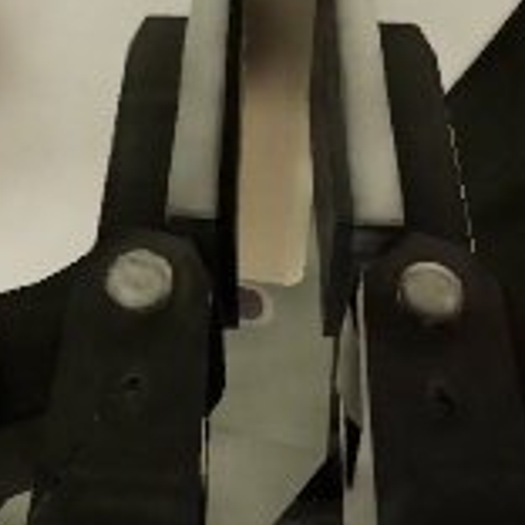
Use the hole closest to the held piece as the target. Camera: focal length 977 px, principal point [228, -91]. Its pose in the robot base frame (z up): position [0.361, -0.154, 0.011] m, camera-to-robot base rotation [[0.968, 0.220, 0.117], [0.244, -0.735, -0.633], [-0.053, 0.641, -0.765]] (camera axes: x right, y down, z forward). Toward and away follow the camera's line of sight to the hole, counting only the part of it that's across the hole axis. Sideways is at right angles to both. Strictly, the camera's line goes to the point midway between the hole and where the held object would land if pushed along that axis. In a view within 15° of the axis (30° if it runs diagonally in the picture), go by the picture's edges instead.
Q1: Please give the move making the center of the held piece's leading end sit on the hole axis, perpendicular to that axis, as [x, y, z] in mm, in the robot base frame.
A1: [-1.8, 0.0, -4.6]

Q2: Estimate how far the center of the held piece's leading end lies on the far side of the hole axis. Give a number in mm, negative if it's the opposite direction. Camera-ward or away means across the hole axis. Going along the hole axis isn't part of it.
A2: -4

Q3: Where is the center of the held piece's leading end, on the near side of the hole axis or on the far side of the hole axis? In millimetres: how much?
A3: Near side, 4 mm

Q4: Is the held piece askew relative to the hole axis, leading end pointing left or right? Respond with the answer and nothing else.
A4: Right

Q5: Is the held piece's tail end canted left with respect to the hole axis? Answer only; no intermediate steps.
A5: Yes

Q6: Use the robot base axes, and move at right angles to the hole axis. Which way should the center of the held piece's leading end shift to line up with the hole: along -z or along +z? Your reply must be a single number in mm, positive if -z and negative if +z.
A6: 5

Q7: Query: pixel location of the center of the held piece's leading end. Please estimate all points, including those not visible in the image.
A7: [260, 272]

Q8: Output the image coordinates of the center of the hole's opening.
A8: [224, 297]

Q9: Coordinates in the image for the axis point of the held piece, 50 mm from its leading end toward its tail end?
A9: [273, 68]

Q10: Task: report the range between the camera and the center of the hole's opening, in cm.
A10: 18.9 cm

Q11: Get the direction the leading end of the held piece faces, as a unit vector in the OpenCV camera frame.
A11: [-0.01, 0.77, 0.63]

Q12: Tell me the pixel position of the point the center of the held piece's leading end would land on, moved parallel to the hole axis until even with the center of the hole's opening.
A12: [232, 324]
